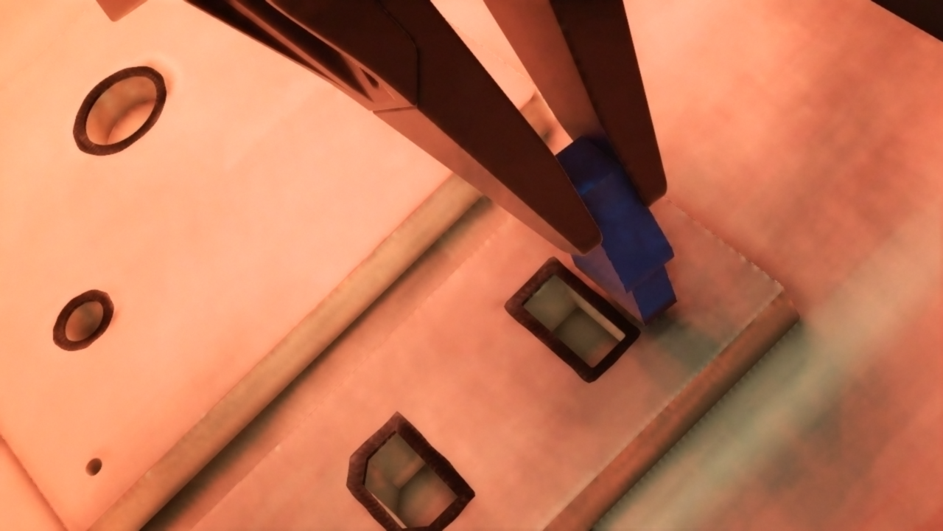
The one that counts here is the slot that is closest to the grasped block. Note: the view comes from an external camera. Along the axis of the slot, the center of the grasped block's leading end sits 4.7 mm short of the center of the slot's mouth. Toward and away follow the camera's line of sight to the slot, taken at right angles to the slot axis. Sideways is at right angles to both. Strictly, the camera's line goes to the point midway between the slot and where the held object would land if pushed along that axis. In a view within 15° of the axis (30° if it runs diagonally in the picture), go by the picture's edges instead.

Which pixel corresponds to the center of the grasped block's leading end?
[625, 283]
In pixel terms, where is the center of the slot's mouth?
[572, 319]
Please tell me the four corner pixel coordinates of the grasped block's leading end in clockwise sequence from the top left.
[575, 266], [606, 242], [677, 301], [645, 326]
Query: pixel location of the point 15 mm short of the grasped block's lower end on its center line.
[600, 220]
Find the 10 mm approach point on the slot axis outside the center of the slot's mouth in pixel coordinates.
[547, 287]
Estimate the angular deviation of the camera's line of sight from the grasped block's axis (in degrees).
42
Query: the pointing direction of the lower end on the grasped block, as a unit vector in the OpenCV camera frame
[0.30, 0.64, 0.71]
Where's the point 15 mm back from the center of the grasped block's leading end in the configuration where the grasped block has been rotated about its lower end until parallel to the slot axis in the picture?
[589, 232]
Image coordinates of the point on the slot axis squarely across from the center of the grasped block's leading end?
[561, 304]
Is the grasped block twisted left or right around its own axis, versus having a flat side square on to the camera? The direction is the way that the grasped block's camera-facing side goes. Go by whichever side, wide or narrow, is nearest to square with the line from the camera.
Right
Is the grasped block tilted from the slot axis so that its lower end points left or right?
Left
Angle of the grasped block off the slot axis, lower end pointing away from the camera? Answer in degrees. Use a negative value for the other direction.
-3
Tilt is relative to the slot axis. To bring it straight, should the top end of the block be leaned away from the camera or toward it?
Lean it 3 degrees toward the camera.
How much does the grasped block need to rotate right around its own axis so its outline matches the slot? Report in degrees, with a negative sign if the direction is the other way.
1
